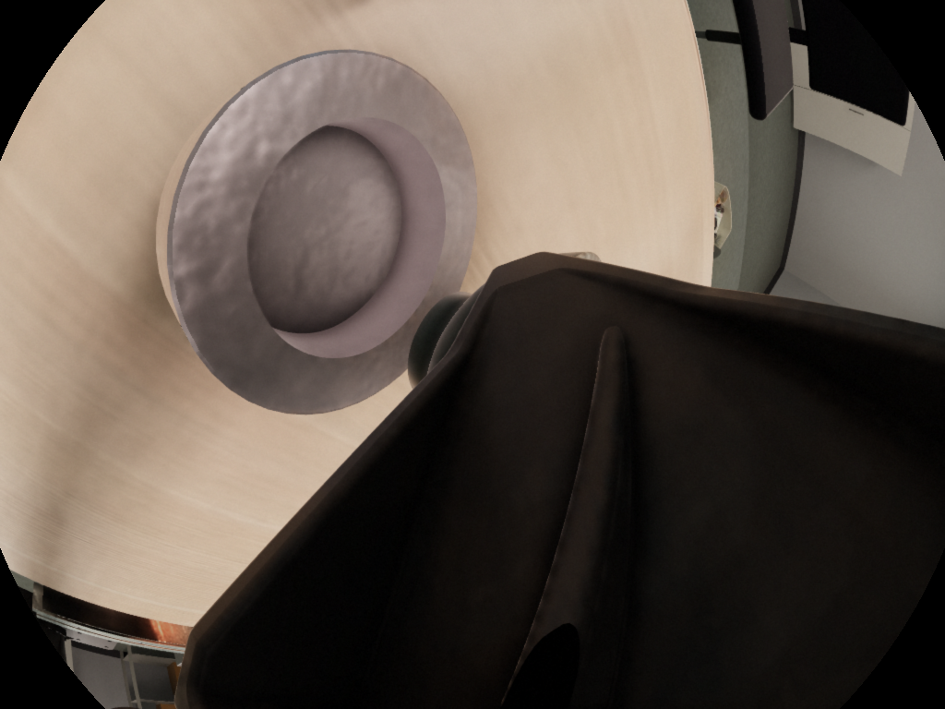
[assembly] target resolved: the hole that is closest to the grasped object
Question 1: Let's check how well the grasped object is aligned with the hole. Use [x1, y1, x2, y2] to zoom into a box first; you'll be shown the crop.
[80, 0, 630, 550]
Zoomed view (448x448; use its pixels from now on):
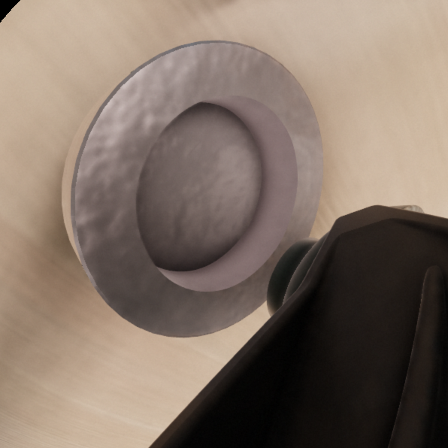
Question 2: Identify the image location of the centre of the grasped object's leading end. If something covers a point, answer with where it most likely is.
(300, 282)
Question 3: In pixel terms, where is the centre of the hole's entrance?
(232, 196)
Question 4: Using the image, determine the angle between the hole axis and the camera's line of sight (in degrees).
39°
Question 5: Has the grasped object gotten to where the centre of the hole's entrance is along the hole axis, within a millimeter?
no
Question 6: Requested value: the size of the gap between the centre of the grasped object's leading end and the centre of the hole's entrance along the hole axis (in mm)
17.0 mm
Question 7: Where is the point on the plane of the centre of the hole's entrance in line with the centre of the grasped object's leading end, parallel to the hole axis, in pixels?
(267, 267)
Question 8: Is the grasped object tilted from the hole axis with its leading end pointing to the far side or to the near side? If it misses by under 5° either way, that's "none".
none
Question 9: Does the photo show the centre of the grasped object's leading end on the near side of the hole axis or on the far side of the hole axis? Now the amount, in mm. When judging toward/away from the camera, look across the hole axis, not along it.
far side, 29.6 mm
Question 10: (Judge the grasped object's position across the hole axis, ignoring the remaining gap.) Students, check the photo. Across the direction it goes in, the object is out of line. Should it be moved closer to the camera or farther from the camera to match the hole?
Closer
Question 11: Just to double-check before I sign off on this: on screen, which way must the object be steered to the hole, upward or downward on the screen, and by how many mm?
Upward, 19.0 mm
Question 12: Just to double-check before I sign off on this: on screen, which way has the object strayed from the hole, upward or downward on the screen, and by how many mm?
Downward, 19.0 mm
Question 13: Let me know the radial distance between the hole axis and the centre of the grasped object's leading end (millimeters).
35.2 mm
